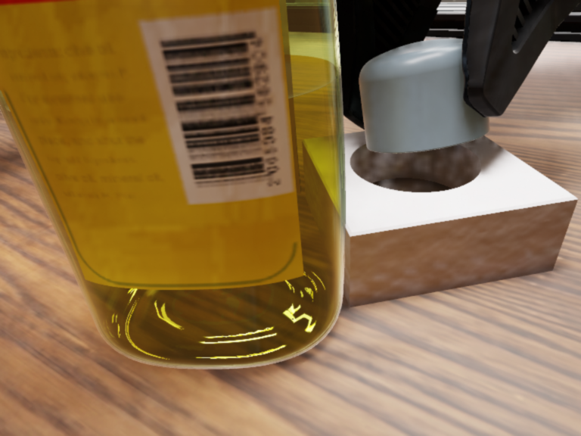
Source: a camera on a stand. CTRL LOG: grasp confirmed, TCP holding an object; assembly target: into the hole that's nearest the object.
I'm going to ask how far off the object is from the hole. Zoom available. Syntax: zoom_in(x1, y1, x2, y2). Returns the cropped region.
zoom_in(260, 0, 560, 300)
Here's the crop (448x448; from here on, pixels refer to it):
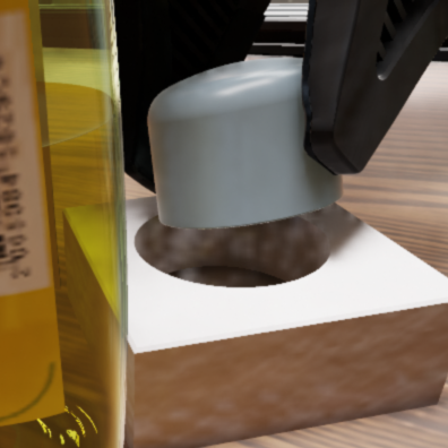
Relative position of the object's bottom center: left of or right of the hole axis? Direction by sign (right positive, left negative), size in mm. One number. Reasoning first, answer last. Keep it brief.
Bottom at [247, 205], hole at [228, 240]
Gap along the axis ≈ 5.9 mm
Pushed straight in, it lands at [244, 233]
Its miss has a component of 14.3 px right
Scale that way ≈ 5.24 px/mm
Offset = 14.3 / 5.24 = 2.7 mm
So: +2.7
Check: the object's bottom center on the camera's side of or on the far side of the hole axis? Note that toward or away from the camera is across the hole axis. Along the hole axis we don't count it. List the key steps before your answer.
Bottom at [247, 205], hole at [228, 240]
Gap along the axis ≈ 5.9 mm
Pushed straight in, it lands at [244, 233]
Its miss has a component of 7.7 px away from the camera
Scale that way ≈ 2.2 px/mm
Offset = 7.7 / 2.2 = 3.5 mm
So: Far side
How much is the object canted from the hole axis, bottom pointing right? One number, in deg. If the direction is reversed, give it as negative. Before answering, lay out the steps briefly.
Bottom at [247, 205]
20 mm back along its center line: [236, 99]
If it were straight, that would be at [258, 100]
The difference has a component of 22.2 px left
At about 5.77 px/mm, that's 22.2 / 5.77 = 3.8 mm
Its top leans asin(3.8 / 20) = 11° that way, so its bottom points right
So: +11
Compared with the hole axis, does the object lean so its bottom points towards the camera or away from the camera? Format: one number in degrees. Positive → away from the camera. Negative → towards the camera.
-11
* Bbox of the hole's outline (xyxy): [134, 203, 330, 287]
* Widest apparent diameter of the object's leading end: 186 px
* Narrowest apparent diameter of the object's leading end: 36 px
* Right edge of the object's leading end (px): [343, 192]
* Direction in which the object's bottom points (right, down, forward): [0.20, 0.92, 0.32]
